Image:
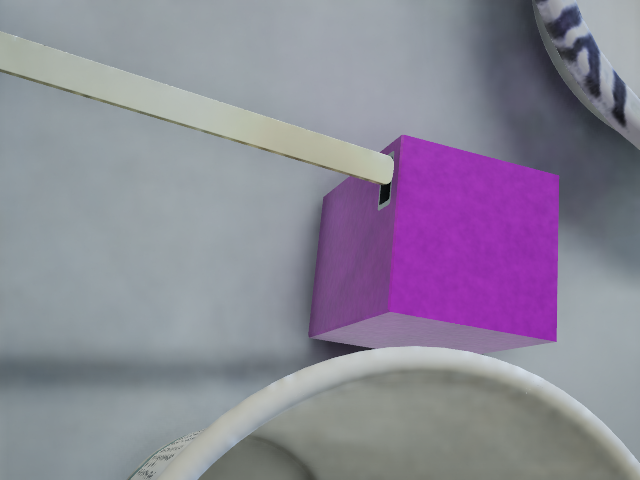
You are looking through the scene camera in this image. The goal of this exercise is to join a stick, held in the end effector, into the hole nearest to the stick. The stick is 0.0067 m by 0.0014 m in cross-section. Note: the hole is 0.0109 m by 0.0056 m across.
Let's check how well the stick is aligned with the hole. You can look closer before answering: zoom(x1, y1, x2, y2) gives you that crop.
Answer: zoom(300, 80, 470, 250)
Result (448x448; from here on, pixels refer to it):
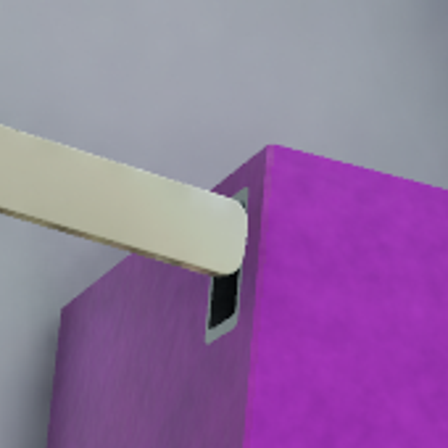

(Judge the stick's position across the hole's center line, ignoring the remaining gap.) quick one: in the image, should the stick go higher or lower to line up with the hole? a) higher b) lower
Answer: b

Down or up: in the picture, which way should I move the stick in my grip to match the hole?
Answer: down

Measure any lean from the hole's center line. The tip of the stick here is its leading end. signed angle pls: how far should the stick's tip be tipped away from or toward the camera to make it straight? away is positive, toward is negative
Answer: -8°

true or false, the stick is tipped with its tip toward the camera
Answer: false

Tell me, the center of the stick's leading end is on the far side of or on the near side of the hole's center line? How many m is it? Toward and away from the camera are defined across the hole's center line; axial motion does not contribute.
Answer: 0.0097 m to the near side

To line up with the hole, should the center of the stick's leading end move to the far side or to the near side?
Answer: Far side

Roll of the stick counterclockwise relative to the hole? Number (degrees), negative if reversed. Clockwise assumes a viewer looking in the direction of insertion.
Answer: -5

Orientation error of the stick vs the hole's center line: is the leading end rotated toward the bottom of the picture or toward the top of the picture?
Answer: Down

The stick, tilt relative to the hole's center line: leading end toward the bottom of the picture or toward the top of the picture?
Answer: Down

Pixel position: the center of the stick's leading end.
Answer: (242, 243)

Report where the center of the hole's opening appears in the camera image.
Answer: (226, 265)

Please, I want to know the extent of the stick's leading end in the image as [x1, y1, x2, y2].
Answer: [233, 205, 251, 282]

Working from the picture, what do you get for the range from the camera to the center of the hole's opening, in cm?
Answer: 17.5 cm

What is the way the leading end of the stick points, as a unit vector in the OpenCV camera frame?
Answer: [0.87, 0.22, 0.44]

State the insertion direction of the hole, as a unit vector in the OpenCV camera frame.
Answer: [0.93, 0.19, 0.31]

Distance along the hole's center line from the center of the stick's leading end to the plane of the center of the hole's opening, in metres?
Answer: 0.0030 m

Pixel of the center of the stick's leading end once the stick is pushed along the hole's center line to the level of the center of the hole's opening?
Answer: (274, 251)

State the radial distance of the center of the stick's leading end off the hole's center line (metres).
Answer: 0.0099
